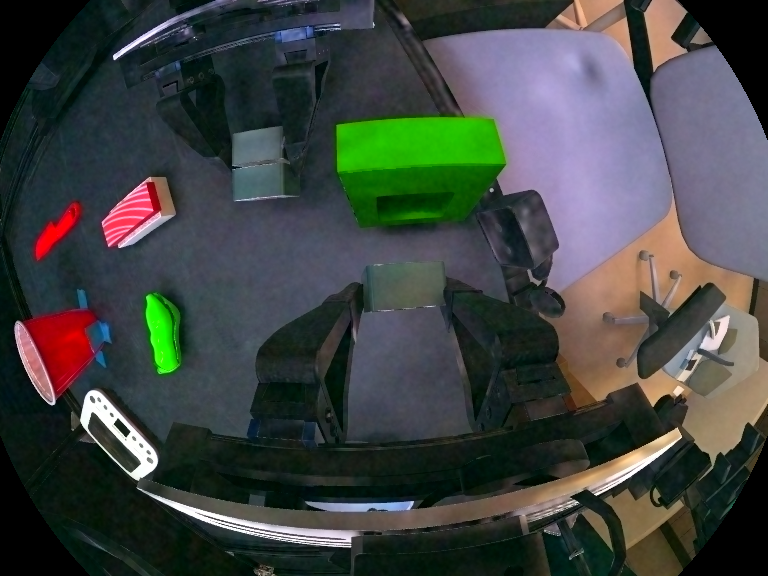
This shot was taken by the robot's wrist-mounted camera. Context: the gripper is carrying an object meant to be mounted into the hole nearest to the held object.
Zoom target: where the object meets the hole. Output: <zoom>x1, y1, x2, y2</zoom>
<zoom>330, 140, 550, 360</zoom>
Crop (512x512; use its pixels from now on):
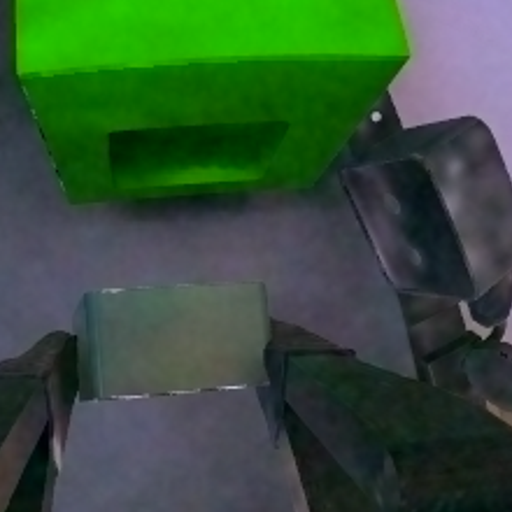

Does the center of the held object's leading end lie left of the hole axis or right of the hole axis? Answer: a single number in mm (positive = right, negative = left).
-10.5

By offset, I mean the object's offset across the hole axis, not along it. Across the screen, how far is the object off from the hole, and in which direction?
10.5 mm to the left

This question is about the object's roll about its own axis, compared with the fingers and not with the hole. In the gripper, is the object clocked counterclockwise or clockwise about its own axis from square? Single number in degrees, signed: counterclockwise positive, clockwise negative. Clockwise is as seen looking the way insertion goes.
-10

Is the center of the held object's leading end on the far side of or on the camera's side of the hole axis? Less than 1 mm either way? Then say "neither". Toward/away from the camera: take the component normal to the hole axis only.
far side

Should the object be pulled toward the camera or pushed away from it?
pulled

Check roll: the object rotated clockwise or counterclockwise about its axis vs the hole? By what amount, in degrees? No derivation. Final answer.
11° clockwise

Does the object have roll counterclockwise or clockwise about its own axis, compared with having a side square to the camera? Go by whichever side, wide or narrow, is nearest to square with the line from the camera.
clockwise

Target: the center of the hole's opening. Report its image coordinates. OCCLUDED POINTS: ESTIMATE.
[193, 157]

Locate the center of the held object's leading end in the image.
[160, 299]

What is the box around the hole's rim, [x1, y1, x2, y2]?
[104, 120, 292, 189]

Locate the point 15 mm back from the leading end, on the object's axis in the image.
[167, 366]

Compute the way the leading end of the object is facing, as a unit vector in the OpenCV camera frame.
[-0.09, -0.99, 0.08]

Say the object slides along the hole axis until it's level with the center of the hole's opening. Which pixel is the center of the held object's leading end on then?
[148, 165]

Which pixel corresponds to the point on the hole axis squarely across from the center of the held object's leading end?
[207, 293]
